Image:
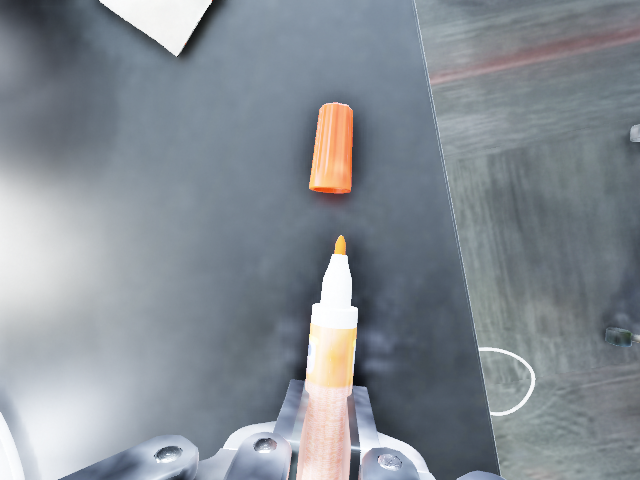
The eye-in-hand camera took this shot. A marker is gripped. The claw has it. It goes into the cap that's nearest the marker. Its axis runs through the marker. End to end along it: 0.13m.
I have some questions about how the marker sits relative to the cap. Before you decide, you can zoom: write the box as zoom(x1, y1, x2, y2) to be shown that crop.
zoom(270, 160, 450, 340)
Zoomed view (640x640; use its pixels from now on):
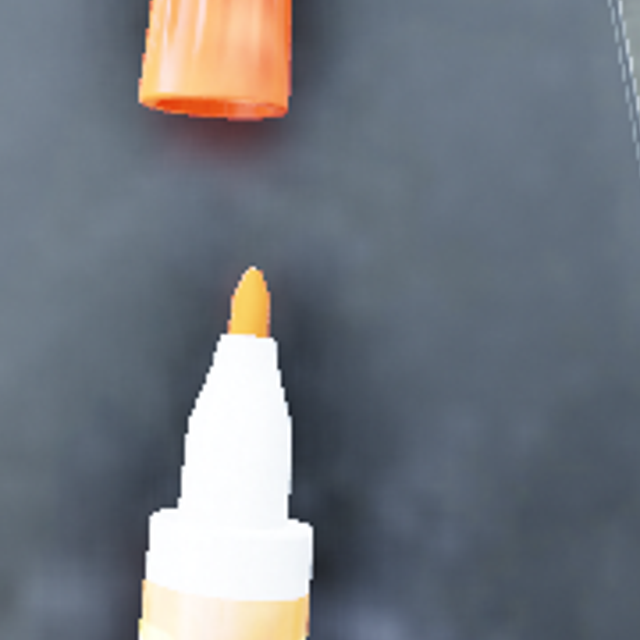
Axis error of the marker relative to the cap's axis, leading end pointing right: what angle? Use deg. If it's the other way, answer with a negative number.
0
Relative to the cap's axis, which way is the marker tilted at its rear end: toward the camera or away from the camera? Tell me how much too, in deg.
Toward, 6°
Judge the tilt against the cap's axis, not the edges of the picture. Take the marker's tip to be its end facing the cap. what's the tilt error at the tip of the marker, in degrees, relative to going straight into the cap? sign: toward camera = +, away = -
-6°
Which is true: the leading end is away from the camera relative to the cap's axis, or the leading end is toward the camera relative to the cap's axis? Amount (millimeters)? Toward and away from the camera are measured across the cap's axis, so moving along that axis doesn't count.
Unclear from this view: probably between 5.0 mm toward and 7.0 mm away. I'd look again from closer, or from another side.
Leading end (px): [254, 267]
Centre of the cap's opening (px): [213, 107]
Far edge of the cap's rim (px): [214, 115]
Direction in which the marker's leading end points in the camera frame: [0.09, -0.99, 0.07]
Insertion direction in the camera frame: [0.08, -1.00, -0.03]
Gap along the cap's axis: 15.0 mm
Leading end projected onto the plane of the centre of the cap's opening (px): [266, 117]
